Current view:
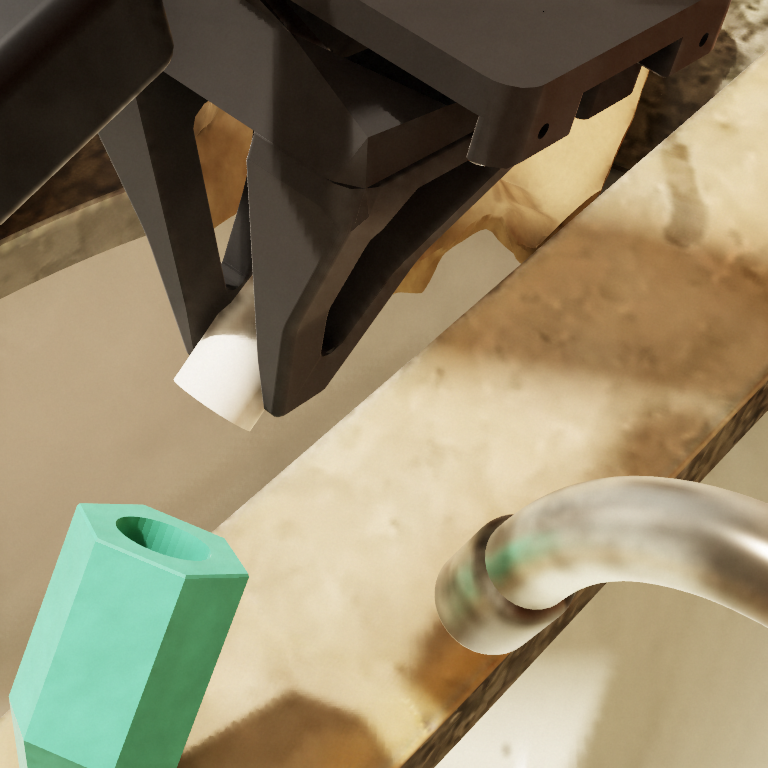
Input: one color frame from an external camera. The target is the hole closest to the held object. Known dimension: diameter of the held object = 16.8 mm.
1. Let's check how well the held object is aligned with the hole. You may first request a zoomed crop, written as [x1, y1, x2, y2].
[10, 270, 390, 650]
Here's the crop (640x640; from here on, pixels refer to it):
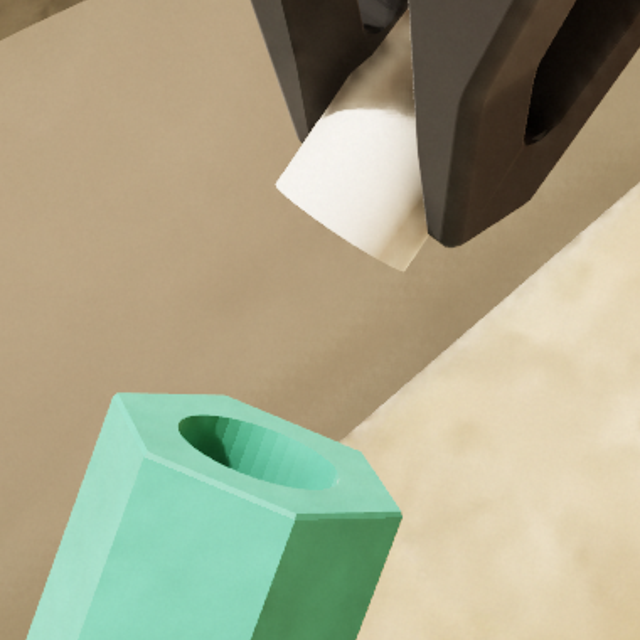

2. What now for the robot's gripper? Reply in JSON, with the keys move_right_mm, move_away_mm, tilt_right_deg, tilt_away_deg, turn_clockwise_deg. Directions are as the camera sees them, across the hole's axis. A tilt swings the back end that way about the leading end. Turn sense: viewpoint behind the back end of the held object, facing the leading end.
{"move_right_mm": 0.1, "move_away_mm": 0.2, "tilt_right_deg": -14, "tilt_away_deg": -8, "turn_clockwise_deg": 0}

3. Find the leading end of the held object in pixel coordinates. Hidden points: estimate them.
(340, 227)

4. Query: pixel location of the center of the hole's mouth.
(259, 451)

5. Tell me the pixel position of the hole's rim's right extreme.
(339, 480)

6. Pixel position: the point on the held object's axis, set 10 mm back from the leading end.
(392, 151)

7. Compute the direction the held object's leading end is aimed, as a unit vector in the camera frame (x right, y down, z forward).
[-0.56, 0.83, 0.03]

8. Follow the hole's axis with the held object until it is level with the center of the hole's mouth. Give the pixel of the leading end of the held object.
(257, 451)
